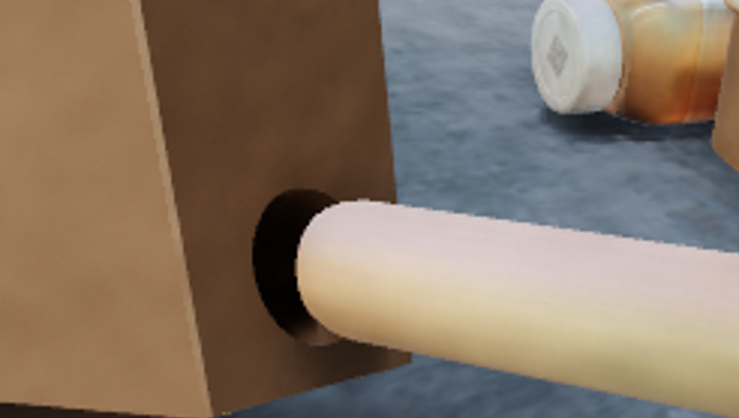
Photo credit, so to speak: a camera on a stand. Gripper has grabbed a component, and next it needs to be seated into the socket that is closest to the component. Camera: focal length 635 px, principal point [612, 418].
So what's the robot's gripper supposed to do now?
Swing the component's tail end 8.4° up in the image, pivoting on its leading end. Then guide it straight in.
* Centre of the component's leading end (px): [327, 266]
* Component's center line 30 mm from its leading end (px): [579, 309]
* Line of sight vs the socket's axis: 47.8°
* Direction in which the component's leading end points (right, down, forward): [-0.95, -0.20, 0.23]
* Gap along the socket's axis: 1.3 mm
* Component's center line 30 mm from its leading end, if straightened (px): [577, 264]
